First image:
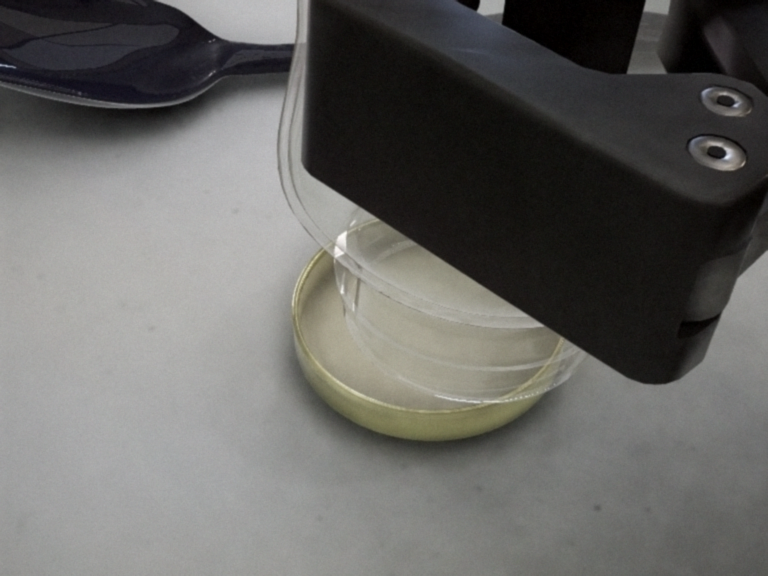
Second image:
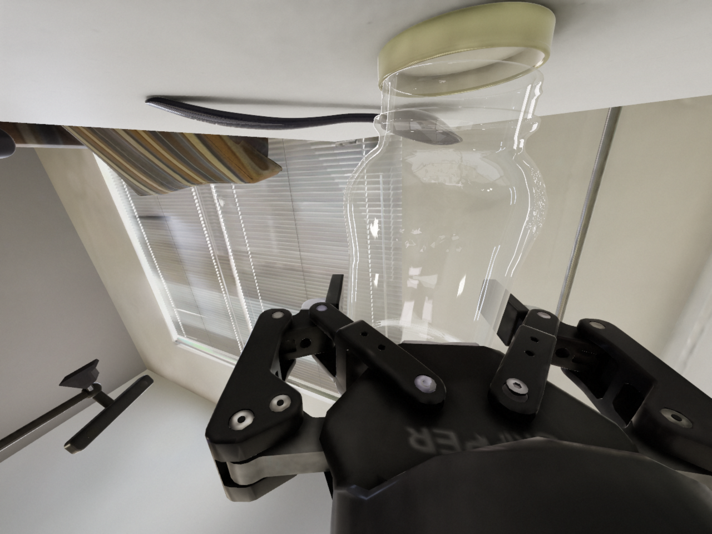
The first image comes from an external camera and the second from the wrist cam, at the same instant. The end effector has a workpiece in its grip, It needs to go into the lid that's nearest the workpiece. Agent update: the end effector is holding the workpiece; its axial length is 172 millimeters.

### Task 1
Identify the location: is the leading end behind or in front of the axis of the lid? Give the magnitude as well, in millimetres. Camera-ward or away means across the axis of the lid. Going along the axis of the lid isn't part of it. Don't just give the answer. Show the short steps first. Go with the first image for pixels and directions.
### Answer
The first image: leading end at (469, 313), lid at (429, 304)
The second image: leading end at (456, 83), lid at (454, 78)
Let g be the gap along the axis, d the offset away from the first image's camera, and s the offset to the right in the first image
s ≈ 9.4 mm
In the first image it looks -1.8 mm out along the axis: 0.68 g + 0.74 d - 0.02 s = -1.8
In the second image it looks 1.6 mm out along the axis: 0.98 g + 0.1 d - 0.19 s = 1.6
Solving: g = 4.1 mm, d = -5.9 mm
So: 5.9 mm in front
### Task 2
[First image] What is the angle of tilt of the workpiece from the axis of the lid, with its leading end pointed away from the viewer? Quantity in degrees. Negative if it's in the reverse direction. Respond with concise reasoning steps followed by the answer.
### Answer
Leading end at (469, 313)
10 mm back along its center line: (474, 280)
If it were straight, that would be at (471, 283)
The difference has a component of 3.2 px away from the viewer
At about 3.19 px/mm, that's 3.2 / 3.19 = 1.0 mm
Its rear end leans asin(1.0 / 10) = 6° that way, so its leading end points toward the viewer
So: -6
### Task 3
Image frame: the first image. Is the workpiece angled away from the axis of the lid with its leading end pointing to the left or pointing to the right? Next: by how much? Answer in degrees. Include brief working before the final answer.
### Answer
Leading end at (469, 313)
10 mm back along its center line: (474, 280)
If it were straight, that would be at (471, 283)
The difference has a component of 2.8 px to the right
At about 4.44 px/mm, that's 2.8 / 4.44 = 0.6 mm
Its rear end leans asin(0.6 / 10) = 3° that way, so its leading end points to the left
So: 3 deg left
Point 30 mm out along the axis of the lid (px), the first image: (433, 211)
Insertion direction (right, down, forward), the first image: [0.00, 0.69, 0.73]
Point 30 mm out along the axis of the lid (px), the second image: (450, 154)
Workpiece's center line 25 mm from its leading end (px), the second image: (445, 152)
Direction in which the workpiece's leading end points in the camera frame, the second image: [0.04, -0.91, -0.41]
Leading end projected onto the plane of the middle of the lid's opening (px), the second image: (457, 70)
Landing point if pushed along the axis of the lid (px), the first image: (468, 324)
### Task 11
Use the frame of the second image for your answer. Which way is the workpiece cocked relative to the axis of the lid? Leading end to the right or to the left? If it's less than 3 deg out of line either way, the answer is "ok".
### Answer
Right
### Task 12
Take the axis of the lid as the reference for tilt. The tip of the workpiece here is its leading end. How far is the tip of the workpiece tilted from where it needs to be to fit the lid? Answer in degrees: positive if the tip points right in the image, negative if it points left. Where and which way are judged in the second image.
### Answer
+7°
